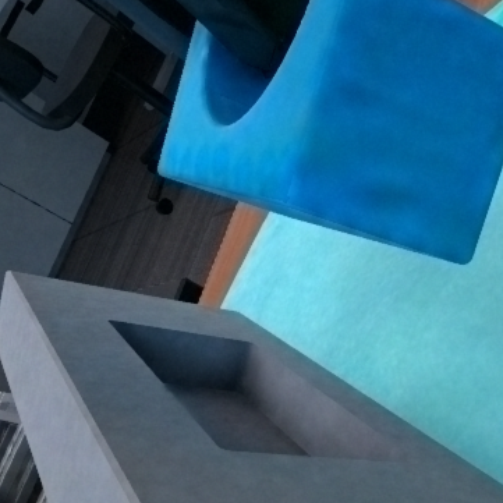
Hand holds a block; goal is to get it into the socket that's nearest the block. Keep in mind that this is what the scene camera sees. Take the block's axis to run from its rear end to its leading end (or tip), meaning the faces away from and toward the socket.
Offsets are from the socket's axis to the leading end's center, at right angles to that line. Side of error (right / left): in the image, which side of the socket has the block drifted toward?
Right
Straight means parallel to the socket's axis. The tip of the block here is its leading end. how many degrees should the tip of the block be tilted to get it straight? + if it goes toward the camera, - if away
-2°
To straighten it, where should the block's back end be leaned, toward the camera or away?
It should be leaned toward the camera.
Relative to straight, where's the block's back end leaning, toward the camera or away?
It's leaning away from the camera.
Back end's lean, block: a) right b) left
a
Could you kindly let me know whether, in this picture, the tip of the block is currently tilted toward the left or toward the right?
The tip is tilted toward the left.
